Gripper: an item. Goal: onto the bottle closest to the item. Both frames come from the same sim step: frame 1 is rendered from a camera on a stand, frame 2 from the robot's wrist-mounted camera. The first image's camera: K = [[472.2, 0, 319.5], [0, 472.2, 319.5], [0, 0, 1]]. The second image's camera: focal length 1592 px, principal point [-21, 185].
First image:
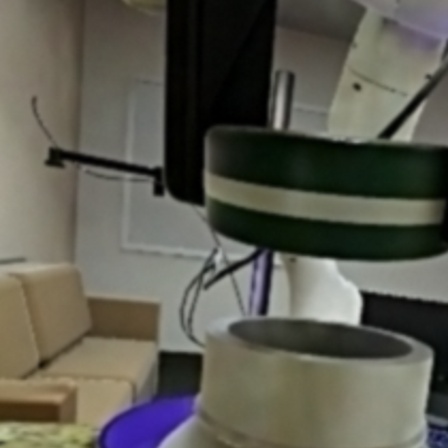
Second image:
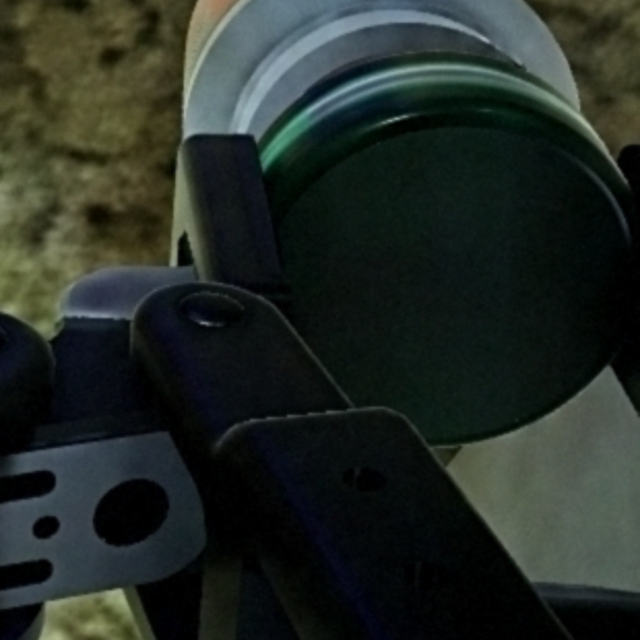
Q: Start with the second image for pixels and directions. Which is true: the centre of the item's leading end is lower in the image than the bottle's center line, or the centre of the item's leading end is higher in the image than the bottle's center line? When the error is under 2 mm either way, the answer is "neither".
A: neither

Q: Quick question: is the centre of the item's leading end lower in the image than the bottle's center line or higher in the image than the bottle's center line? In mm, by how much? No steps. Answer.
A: lower, 0.3 mm

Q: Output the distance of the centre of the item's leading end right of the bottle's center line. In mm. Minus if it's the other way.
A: -0.3

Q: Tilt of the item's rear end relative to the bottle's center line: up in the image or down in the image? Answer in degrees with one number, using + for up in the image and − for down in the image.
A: -13

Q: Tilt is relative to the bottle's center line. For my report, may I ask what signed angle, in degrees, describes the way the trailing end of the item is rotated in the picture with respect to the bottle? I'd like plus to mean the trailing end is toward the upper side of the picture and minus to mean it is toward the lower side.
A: -13°
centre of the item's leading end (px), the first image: [330, 228]
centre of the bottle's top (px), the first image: [320, 335]
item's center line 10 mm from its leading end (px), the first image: [336, 164]
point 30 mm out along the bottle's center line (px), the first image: [342, 151]
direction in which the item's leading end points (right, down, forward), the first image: [-0.09, 0.92, 0.38]
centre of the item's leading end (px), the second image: [417, 223]
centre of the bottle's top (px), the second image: [400, 183]
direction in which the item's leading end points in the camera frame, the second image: [0.07, -0.45, 0.89]
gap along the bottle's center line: 17.8 mm
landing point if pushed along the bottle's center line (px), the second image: [397, 185]
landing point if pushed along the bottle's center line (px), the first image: [318, 335]
